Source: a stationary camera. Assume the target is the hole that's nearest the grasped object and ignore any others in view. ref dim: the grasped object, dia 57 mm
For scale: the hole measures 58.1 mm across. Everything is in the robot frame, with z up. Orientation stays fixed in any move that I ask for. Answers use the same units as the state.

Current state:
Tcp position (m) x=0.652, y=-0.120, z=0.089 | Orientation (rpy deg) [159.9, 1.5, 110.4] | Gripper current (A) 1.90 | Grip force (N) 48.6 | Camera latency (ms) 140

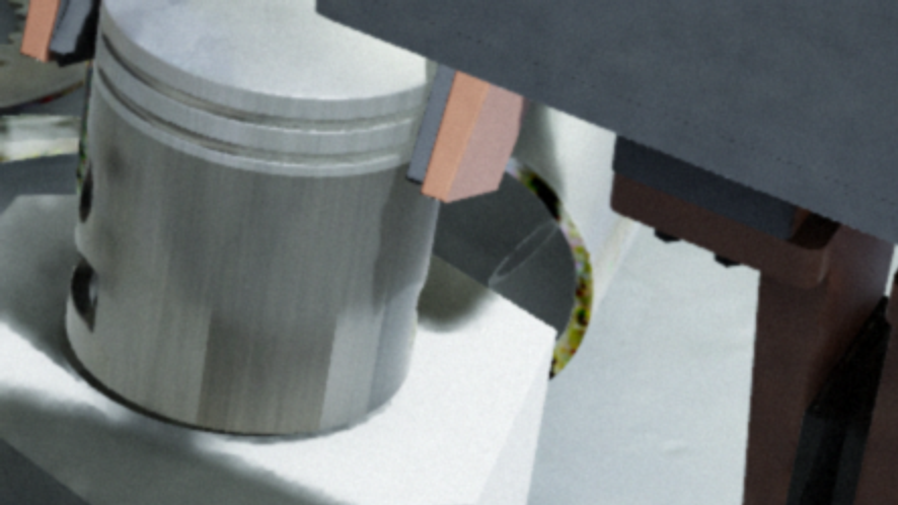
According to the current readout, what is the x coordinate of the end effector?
0.652 m
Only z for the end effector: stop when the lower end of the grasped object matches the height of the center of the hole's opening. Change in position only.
x=0.000, y=0.000, z=-0.002
